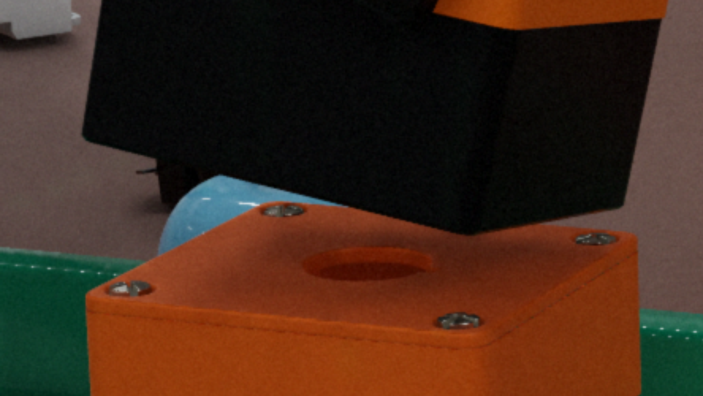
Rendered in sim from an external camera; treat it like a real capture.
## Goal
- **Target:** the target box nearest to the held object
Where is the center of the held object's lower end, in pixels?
[358, 174]
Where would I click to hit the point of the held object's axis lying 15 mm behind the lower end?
[373, 92]
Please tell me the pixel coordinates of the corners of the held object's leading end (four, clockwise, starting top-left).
[73, 139], [258, 118], [629, 208], [470, 238]
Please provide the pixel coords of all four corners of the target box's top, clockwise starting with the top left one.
[74, 296], [266, 197], [646, 231], [479, 336]
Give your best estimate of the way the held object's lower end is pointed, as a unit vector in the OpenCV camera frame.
[-0.19, 0.97, 0.14]
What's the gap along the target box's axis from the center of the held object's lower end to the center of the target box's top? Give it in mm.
17.0 mm
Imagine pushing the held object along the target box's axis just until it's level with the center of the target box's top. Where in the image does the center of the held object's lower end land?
[362, 267]
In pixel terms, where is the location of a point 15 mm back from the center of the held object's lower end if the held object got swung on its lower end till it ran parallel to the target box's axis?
[355, 92]
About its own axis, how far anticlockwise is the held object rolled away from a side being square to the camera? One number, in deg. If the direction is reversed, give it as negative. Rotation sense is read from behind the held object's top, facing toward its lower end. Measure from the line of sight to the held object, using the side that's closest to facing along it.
-24
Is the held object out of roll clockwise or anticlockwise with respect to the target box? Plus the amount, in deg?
0°
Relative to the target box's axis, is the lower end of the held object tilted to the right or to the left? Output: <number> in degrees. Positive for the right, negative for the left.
-12
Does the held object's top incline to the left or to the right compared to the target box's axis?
Right
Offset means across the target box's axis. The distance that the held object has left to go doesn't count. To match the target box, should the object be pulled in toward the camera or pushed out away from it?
Pushed out
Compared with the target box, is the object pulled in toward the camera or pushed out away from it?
Pulled in
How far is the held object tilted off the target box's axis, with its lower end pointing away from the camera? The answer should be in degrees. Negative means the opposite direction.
-5
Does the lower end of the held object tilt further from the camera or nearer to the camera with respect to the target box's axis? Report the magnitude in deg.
5° nearer
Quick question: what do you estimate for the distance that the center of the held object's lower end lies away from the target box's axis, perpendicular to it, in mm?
3.1
